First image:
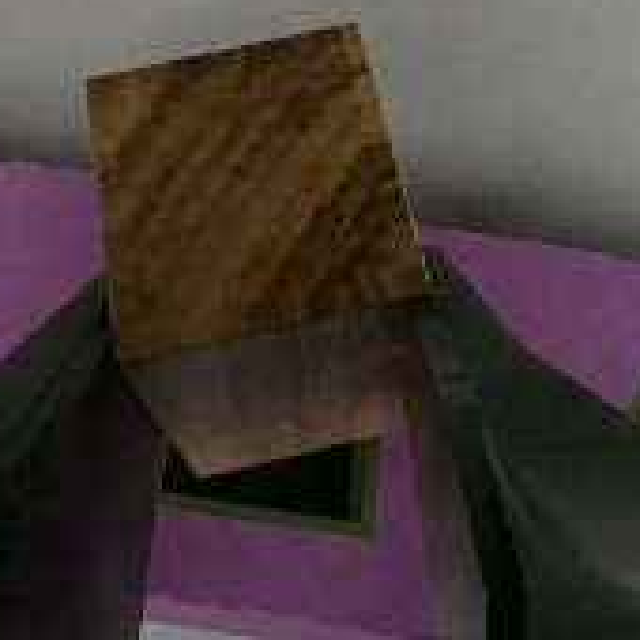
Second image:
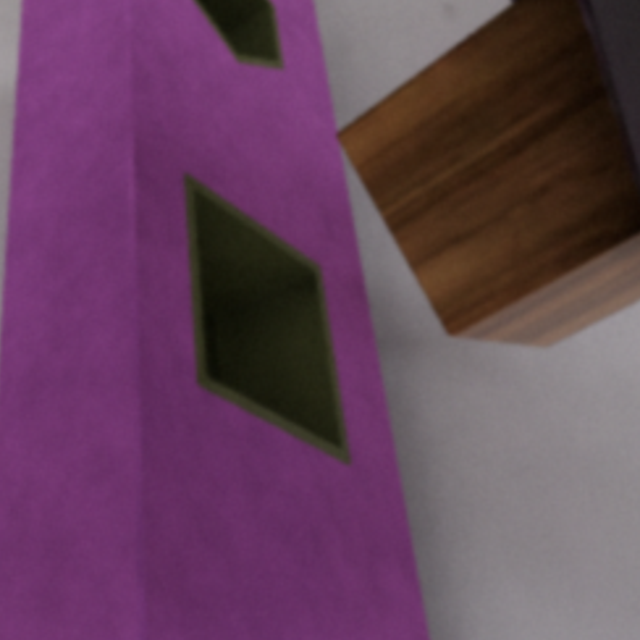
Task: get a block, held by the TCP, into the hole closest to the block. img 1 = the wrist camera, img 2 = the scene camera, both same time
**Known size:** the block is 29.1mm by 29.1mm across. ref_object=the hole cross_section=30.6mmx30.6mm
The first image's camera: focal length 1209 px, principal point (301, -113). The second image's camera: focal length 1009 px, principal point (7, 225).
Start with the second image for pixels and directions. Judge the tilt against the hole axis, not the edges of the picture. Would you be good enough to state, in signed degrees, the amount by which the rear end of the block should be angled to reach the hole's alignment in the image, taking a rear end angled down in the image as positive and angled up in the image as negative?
+9°

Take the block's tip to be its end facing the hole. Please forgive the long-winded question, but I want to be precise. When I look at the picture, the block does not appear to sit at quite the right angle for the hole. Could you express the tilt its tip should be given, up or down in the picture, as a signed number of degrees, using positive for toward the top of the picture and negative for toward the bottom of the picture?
+9°
